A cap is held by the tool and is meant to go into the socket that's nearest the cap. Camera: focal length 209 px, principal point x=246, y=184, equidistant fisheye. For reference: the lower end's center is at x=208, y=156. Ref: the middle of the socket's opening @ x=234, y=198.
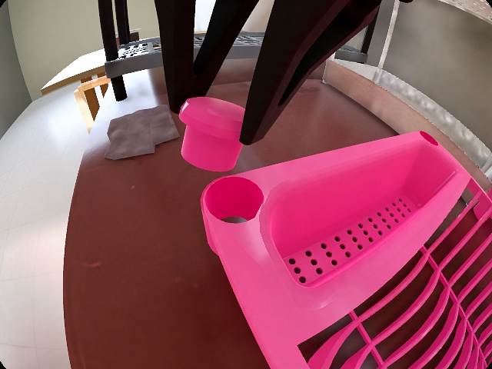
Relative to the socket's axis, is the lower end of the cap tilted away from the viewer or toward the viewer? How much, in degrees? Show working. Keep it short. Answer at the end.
If it were straight, the cap would be seen about 50° from end-on
It's seen about 66° from end-on
Its upper end leans 66 - 50 = 16° away from the viewer, so its lower end points toward the viewer
Answer: toward, 16 degrees

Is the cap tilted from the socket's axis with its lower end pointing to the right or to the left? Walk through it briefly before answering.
Lower end at x=208, y=156
20 mm back along its center line: x=222, y=108
If it were straight, that would be at x=205, y=111
The difference has a component of 17.0 px to the right
At about 2.86 px/mm, that's 17.0 / 2.86 = 5.9 mm
Its upper end leans asin(5.9 / 20) = 17° that way, so its lower end points to the left
Answer: left

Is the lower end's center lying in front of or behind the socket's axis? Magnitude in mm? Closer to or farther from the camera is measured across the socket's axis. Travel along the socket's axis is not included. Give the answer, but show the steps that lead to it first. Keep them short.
Lower end at x=208, y=156, socket at x=234, y=198
Gap along the axis ≈ 12.2 mm
Pushed straight in, it lands at x=210, y=178
Its miss has a component of 20.4 px away from the viewer
Scale that way ≈ 1.79 px/mm
Offset = 20.4 / 1.79 = 11.4 mm
Answer: behind, 11.4 mm

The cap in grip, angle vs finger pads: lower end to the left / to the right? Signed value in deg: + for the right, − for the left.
0
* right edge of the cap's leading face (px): x=234, y=163
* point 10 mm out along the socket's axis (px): x=235, y=180
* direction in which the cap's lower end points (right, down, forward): [-0.32, 0.82, 0.47]
